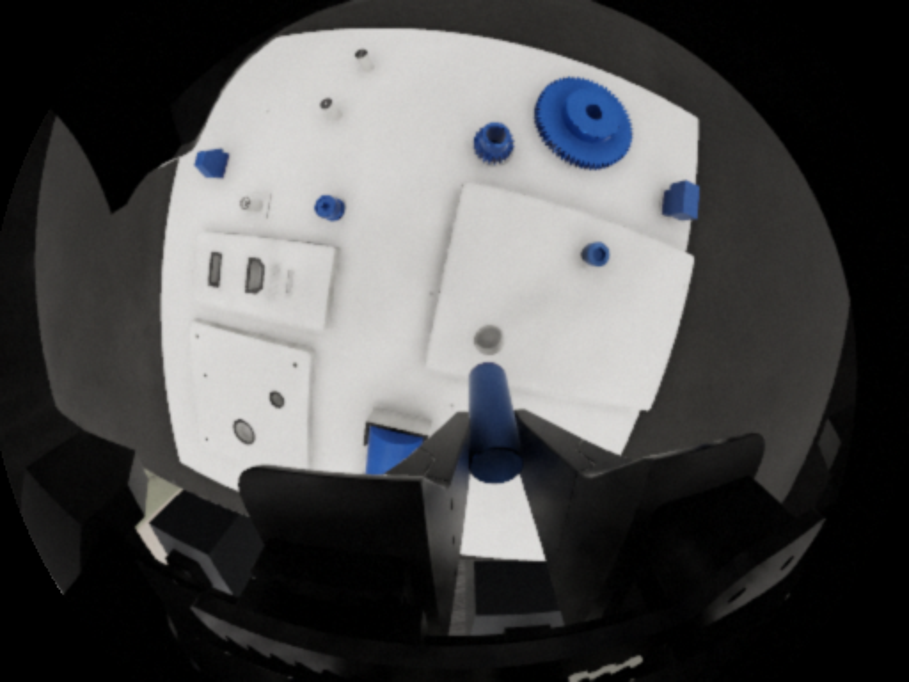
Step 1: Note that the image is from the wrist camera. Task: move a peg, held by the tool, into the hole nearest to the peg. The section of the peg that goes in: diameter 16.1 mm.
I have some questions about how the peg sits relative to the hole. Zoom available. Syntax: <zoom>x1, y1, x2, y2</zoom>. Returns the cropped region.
<zoom>390, 290, 590, 490</zoom>
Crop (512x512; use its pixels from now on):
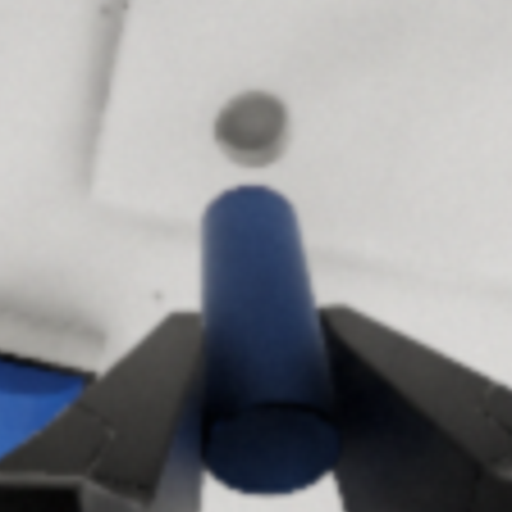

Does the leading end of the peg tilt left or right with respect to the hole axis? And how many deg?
1 degree right

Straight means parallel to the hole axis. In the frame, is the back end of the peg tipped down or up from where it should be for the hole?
down

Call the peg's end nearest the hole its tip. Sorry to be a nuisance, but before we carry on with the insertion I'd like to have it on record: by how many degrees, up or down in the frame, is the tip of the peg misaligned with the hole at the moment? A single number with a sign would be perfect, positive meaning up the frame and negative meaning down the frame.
+11°

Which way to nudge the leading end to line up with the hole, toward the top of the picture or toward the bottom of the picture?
up

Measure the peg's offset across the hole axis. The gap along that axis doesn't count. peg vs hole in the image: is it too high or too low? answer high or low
low
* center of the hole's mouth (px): (254, 129)
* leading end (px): (249, 226)
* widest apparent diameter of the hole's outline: 79 px
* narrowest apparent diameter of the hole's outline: 75 px
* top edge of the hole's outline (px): (255, 91)
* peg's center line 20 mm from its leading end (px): (257, 299)
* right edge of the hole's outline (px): (294, 130)
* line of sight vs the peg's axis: 31 degrees
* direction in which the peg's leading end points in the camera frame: [0.03, -0.42, 0.91]

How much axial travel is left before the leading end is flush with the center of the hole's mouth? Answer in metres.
Hard to tell when looking along the axis: roughly 0.0410 to 0.0590 m. A side view would settle it.
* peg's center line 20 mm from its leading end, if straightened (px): (260, 276)
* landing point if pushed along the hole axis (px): (233, 153)
